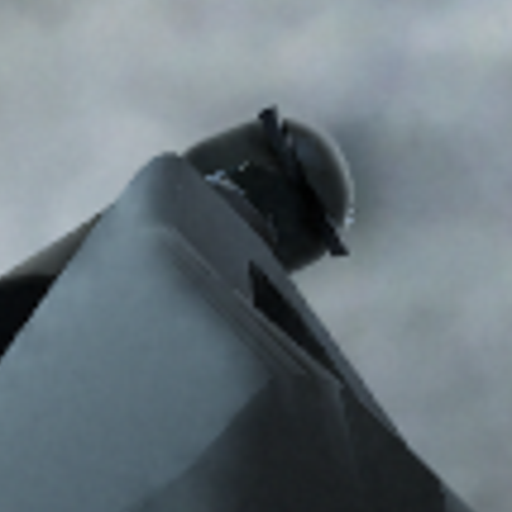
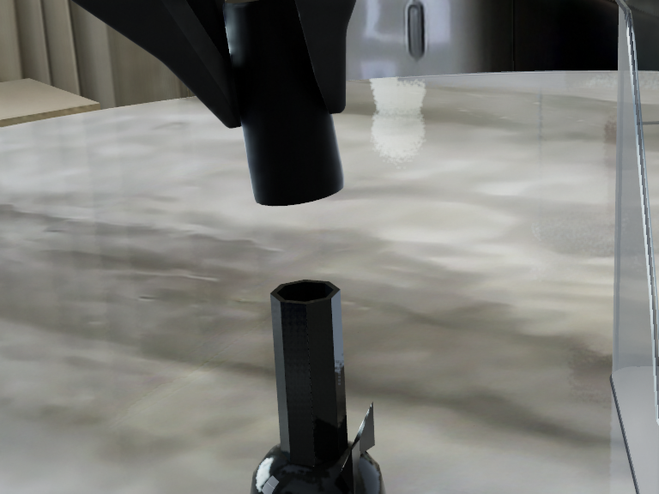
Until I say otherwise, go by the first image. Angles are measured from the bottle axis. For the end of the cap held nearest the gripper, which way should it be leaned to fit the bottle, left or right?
right

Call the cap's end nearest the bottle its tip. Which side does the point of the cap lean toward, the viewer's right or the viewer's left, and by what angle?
The viewer's right, 5°

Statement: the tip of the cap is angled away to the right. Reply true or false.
true

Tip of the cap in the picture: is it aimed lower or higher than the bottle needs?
higher
